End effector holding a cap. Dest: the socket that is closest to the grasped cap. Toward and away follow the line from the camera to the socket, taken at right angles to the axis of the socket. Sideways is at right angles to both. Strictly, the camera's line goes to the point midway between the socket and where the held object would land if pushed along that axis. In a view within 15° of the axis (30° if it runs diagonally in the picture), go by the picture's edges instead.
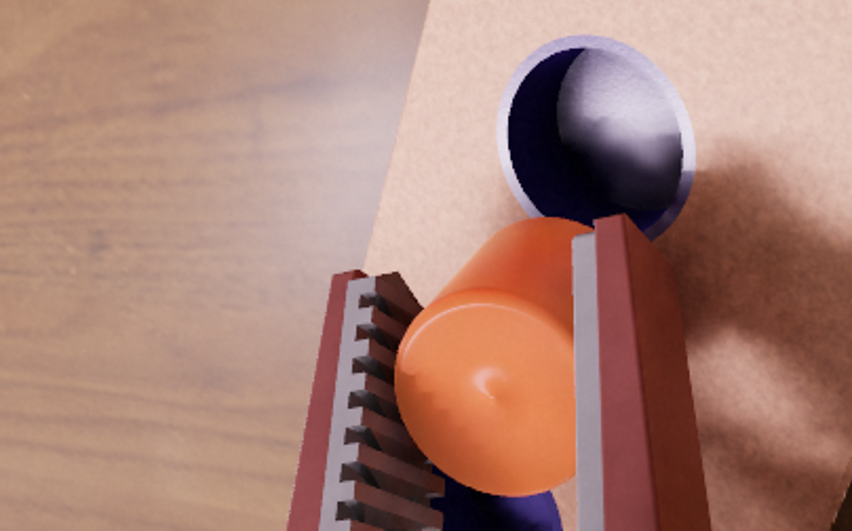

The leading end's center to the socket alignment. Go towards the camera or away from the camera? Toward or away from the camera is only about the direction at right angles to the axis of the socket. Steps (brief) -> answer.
Leading end at [555, 308], socket at [591, 145]
Gap along the axis ≈ 5.1 mm
Pushed straight in, it lands at [572, 295]
Its miss has a component of 94.8 px away from the camera
Scale that way ≈ 5.88 px/mm
Offset = 94.8 / 5.88 = 16.1 mm
Answer: Towards
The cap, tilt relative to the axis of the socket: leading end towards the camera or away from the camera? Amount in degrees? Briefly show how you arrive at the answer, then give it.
Leading end at [555, 308]
20 mm back along its center line: [507, 378]
If it were straight, that would be at [475, 369]
The difference has a component of 20.1 px towards the camera
At about 6.31 px/mm, that's 20.1 / 6.31 = 3.2 mm
Its rear end leans asin(3.2 / 20) = 9° that way, so its leading end points away from the camera
Answer: Away, 9°
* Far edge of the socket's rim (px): [523, 191]
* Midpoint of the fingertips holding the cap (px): [505, 279]
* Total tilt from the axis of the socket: 13°
